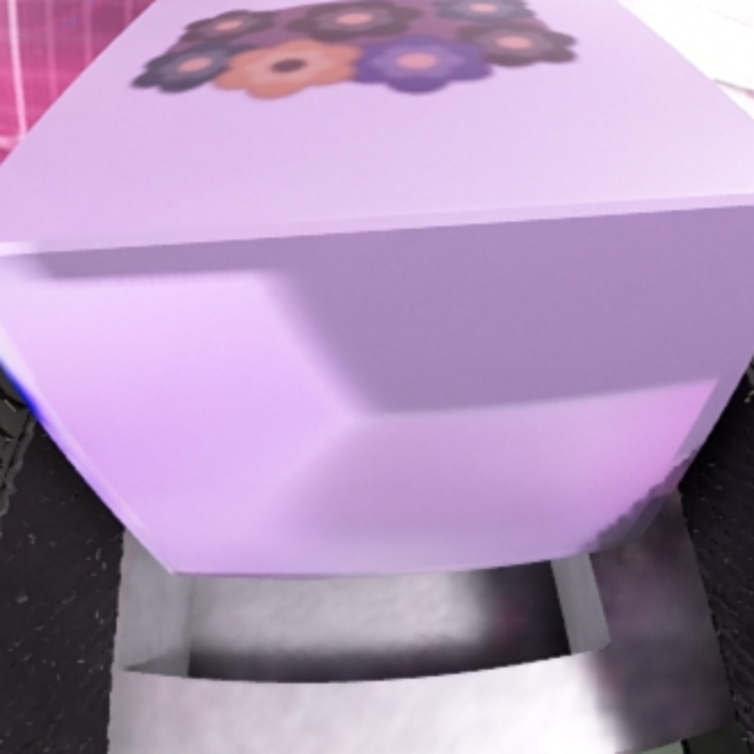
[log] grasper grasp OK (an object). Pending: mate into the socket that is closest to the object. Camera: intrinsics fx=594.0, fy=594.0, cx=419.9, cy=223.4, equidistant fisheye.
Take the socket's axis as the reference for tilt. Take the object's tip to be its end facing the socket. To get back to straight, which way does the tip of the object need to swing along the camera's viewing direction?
Toward the camera

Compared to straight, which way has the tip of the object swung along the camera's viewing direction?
Away from the camera

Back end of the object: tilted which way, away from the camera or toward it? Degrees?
Toward the camera, 2°

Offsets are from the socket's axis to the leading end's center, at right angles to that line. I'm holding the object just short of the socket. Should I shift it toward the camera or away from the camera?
I should shift it toward the camera.

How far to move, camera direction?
9.7 mm toward the camera.

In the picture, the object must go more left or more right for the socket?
More left

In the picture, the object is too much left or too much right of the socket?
Too much right
